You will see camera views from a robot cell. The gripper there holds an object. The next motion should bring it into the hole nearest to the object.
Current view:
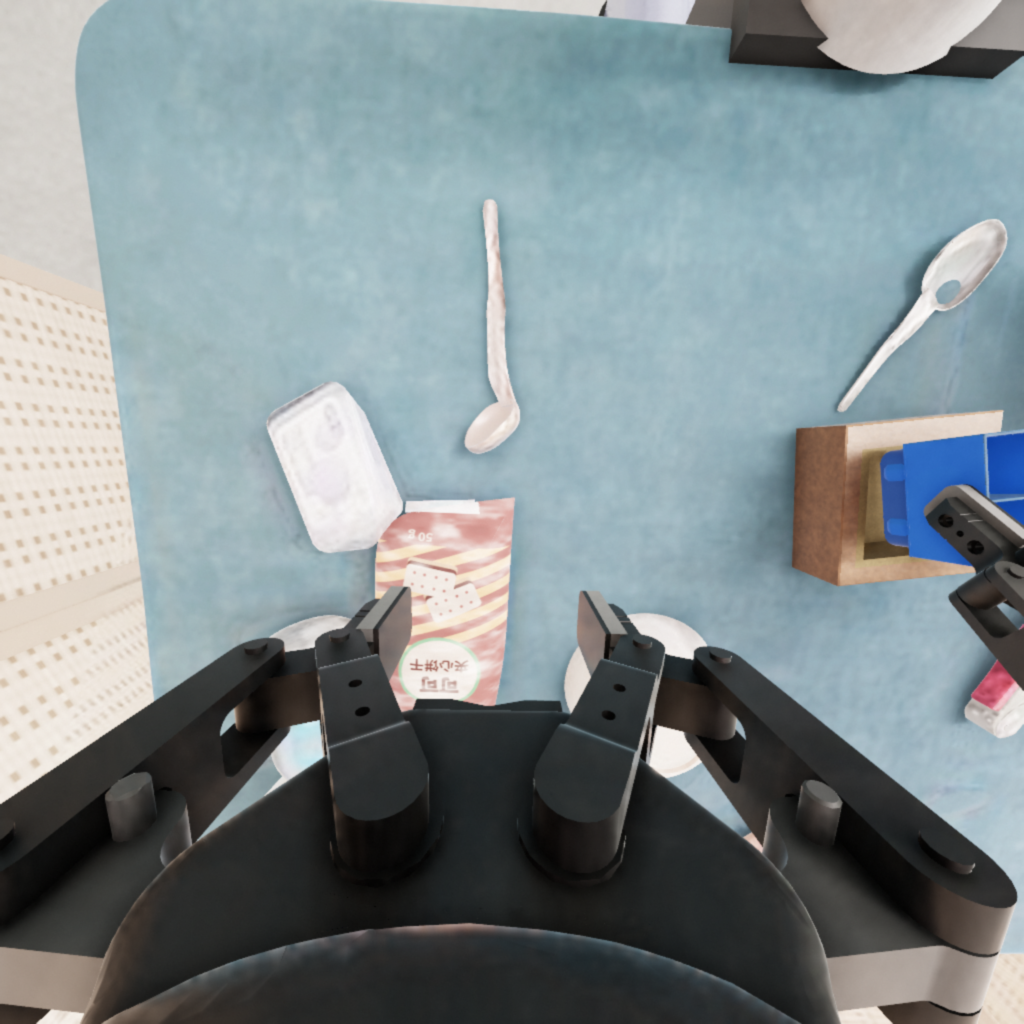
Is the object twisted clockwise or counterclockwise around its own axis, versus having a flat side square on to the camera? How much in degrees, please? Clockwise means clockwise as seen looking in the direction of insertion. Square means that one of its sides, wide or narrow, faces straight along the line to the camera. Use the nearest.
6° counterclockwise
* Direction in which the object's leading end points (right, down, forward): [0.01, -0.05, 1.00]
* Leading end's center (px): (929, 494)
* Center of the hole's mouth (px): (918, 504)
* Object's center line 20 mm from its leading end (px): (969, 494)
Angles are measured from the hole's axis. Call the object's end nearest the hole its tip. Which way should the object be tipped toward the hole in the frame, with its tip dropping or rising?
rising
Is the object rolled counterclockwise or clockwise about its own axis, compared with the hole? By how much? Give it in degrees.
1° counterclockwise
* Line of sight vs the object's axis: 47°
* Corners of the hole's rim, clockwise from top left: (869, 456), (976, 446), (964, 549), (863, 560)
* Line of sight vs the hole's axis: 49°
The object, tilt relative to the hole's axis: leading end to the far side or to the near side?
Far side
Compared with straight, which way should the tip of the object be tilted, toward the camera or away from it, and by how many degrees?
Toward the camera, 3°
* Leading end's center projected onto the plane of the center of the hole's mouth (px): (907, 492)
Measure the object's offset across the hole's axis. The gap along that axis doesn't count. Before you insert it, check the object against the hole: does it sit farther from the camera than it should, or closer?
Closer
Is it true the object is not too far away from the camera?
Yes
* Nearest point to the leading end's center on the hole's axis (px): (941, 507)
